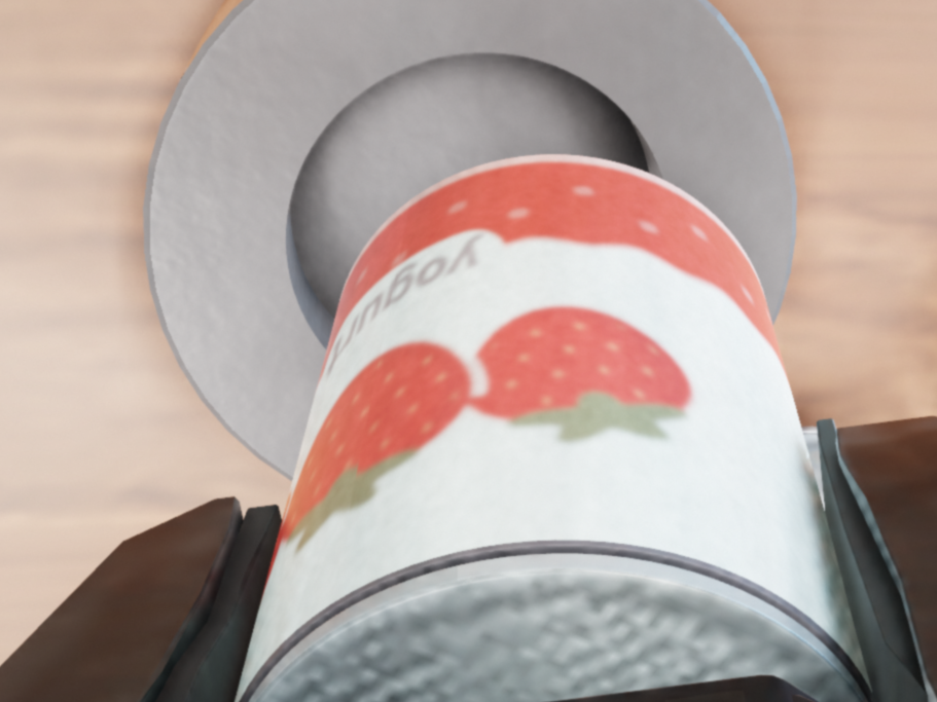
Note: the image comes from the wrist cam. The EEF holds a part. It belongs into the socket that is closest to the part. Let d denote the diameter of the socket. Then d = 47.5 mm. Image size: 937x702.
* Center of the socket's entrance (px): [482, 242]
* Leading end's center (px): [553, 347]
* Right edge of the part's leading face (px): [766, 303]
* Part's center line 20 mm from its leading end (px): [555, 463]
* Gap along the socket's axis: 32.8 mm
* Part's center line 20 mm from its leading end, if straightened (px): [582, 434]
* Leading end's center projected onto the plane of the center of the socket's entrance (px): [520, 244]
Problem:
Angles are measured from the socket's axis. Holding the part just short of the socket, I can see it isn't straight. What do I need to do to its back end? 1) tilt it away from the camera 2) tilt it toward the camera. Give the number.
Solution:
2
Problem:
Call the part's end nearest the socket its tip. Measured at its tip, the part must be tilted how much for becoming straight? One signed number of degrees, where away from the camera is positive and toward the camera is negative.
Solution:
+6.6°
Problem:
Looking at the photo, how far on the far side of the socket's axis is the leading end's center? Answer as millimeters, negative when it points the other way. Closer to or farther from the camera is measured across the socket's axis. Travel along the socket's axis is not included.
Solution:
+1.5
